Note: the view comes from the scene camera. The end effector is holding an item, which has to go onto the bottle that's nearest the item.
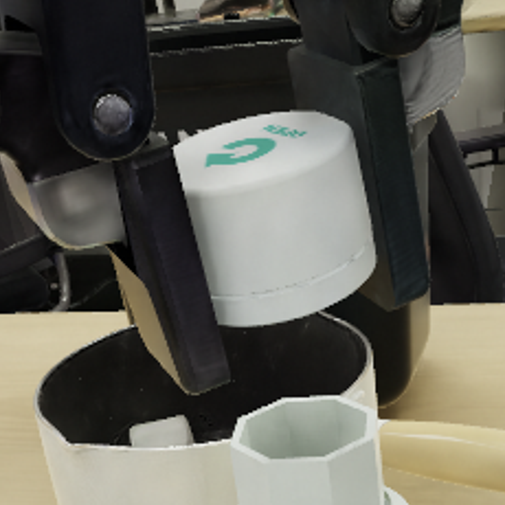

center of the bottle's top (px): [303, 427]
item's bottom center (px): [278, 278]
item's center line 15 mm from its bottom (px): [257, 184]
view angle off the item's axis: 66 degrees
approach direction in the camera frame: [0.13, 0.89, 0.44]
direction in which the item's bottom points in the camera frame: [0.22, 0.83, 0.52]
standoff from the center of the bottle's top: 25.5 mm
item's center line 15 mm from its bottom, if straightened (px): [266, 180]
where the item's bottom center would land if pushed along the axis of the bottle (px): [297, 428]
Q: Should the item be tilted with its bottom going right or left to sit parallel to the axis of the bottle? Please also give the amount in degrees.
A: 5 degrees left
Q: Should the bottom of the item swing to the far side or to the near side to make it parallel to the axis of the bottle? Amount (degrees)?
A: 6 degrees to the near side
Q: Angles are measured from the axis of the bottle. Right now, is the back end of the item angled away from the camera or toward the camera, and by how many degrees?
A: Toward the camera, 6 degrees
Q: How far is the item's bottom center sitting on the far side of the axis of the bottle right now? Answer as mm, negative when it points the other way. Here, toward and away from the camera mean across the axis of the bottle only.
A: -0.1
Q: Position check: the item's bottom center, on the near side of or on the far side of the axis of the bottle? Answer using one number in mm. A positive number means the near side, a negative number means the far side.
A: 0.1
